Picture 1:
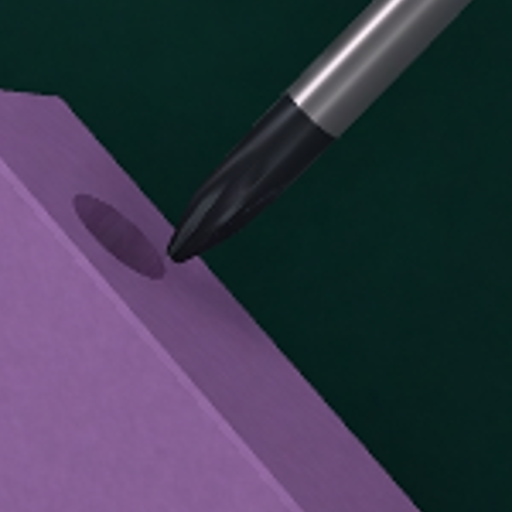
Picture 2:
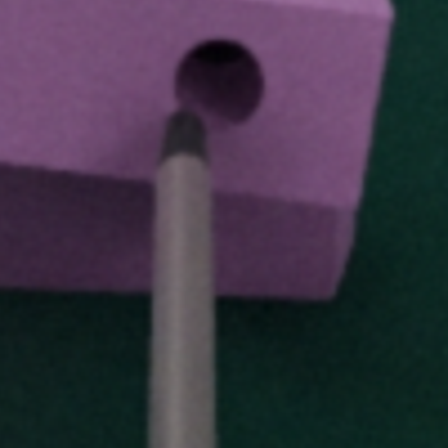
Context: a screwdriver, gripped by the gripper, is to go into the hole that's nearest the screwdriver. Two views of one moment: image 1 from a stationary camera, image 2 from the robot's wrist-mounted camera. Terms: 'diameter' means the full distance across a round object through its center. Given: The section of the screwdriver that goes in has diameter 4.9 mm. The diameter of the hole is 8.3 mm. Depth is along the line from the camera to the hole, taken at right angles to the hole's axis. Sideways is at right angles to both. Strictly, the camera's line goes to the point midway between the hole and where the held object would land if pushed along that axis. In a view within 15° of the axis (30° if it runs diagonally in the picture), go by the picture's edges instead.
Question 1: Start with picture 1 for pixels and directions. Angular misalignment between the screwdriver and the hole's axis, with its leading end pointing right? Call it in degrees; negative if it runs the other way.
-2
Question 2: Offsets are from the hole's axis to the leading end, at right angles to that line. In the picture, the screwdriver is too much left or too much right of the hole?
Too much right
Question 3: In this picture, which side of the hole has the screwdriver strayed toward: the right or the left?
It has strayed toward the right.
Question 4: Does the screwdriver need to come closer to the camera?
Yes.
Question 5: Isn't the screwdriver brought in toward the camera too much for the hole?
No
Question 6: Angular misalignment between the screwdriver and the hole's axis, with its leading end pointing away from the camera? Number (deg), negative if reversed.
-7
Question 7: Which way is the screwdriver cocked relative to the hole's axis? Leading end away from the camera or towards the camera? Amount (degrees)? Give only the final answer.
Towards, 7°
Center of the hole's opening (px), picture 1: [119, 236]
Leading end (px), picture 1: [172, 258]
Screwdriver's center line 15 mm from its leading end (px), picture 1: [324, 104]
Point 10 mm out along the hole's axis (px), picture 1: [213, 132]
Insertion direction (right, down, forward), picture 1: [-0.62, 0.70, 0.35]
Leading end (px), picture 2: [184, 114]
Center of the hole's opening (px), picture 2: [219, 84]
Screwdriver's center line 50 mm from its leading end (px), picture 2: [176, 386]
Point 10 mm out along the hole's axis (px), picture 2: [220, 114]
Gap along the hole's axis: 0.9 mm
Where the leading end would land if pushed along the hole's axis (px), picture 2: [184, 112]
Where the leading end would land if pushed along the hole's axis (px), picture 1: [164, 266]
